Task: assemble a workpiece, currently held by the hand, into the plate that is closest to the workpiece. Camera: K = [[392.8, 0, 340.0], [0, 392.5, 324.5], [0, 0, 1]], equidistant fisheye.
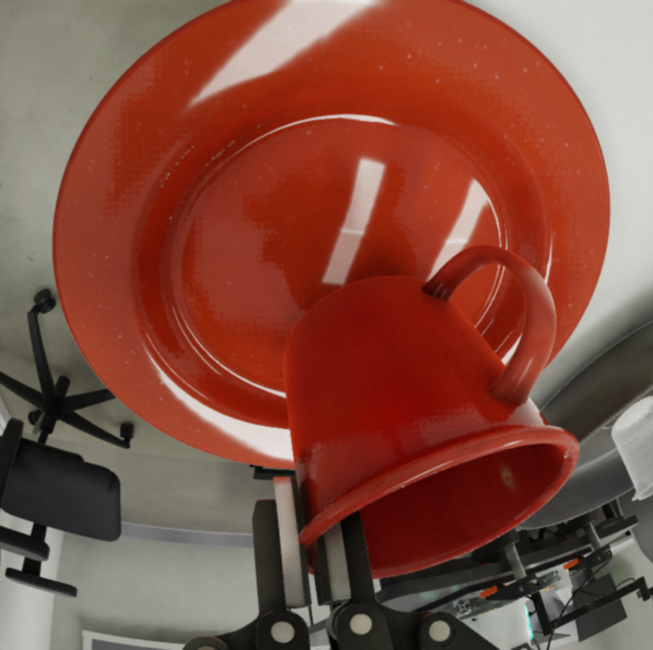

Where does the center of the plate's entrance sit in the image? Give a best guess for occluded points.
[357, 320]

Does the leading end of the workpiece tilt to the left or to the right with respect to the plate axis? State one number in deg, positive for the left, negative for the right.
+5

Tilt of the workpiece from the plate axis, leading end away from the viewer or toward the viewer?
away

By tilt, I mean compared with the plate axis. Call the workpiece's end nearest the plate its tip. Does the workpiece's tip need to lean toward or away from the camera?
It needs to lean toward the camera.

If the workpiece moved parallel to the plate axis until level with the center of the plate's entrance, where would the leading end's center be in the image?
[370, 338]

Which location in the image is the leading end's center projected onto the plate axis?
[361, 335]

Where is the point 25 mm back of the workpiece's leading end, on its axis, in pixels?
[393, 395]

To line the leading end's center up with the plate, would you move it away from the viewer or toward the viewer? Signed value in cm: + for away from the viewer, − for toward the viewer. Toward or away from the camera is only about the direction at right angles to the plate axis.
-1.22

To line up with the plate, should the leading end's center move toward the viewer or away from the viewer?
toward

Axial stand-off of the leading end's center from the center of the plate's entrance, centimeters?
0.94 cm

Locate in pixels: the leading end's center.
[374, 352]

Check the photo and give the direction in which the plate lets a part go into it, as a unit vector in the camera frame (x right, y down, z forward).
[-0.14, -0.65, 0.75]

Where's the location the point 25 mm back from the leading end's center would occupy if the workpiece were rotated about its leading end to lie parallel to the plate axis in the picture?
[388, 398]
